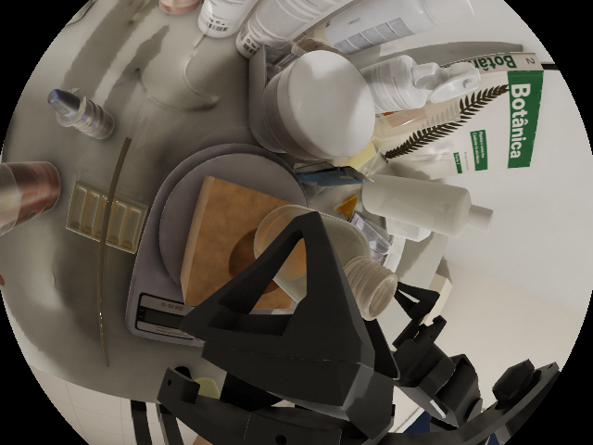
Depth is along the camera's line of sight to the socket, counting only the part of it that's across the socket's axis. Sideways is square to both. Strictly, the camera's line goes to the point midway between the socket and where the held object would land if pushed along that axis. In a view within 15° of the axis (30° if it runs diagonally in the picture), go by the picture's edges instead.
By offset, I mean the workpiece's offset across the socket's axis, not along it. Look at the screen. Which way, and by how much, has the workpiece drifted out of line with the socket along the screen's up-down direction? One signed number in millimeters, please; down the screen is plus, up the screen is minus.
-22.8 mm
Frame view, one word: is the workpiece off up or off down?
up
